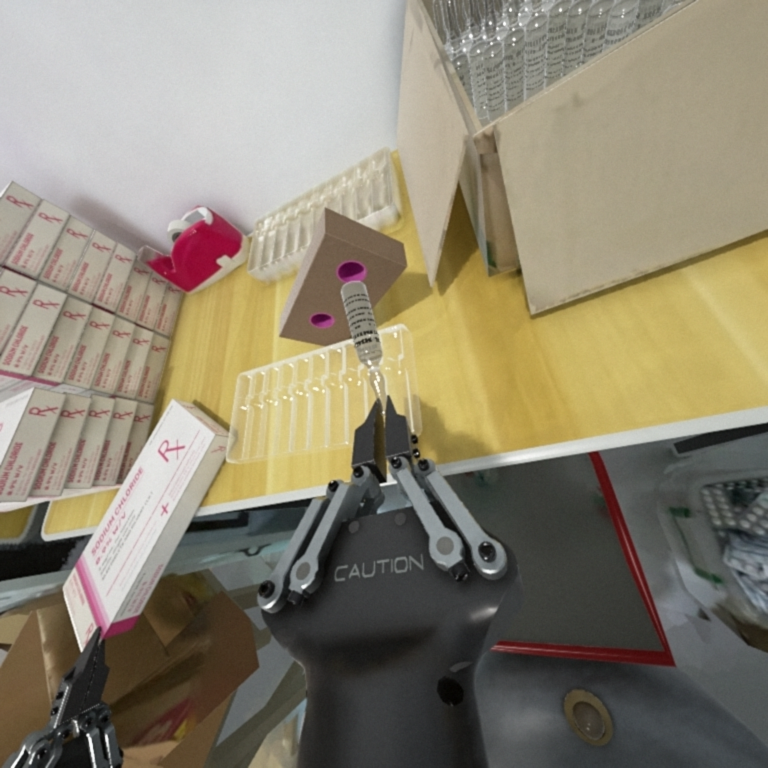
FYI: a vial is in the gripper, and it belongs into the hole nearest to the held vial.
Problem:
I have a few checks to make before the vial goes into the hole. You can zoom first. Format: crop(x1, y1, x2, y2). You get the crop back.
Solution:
crop(280, 230, 430, 380)
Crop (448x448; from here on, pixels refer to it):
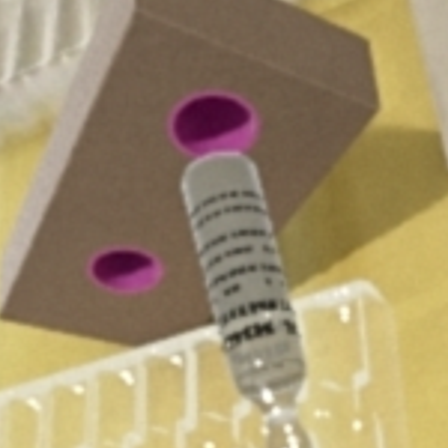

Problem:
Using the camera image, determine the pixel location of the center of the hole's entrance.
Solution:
[214, 127]

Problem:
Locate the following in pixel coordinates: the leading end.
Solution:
[217, 171]

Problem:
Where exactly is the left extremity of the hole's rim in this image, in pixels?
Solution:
[173, 129]

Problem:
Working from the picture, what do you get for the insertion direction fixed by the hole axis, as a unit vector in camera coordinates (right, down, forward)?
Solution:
[-0.10, -0.91, 0.39]

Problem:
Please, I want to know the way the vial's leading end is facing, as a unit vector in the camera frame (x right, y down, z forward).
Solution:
[-0.25, -0.95, 0.17]

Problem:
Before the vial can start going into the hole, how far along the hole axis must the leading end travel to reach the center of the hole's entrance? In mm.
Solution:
8 mm

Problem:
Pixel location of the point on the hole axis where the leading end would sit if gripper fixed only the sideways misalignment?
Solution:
[215, 152]

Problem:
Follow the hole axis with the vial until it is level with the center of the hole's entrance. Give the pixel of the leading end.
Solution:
[215, 147]

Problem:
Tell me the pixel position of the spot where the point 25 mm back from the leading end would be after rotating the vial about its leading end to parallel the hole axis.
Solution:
[223, 258]

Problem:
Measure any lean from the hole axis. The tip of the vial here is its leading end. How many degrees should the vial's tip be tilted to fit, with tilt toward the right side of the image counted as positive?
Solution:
9.9°

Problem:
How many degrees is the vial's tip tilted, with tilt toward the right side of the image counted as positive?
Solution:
-9.9°

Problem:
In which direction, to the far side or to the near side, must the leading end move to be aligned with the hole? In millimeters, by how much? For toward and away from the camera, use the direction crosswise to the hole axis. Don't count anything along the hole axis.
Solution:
near side, 6 mm

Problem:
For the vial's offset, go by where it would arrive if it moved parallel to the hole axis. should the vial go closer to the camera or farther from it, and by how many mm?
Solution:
closer to the camera, 6 mm

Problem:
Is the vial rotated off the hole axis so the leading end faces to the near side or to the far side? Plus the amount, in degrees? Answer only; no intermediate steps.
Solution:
near side, 12.6 deg

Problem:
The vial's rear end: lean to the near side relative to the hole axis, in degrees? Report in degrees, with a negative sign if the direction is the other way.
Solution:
-12.6

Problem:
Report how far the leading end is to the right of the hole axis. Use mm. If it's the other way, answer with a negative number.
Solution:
0

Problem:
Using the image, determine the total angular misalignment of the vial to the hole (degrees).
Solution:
16.0 deg
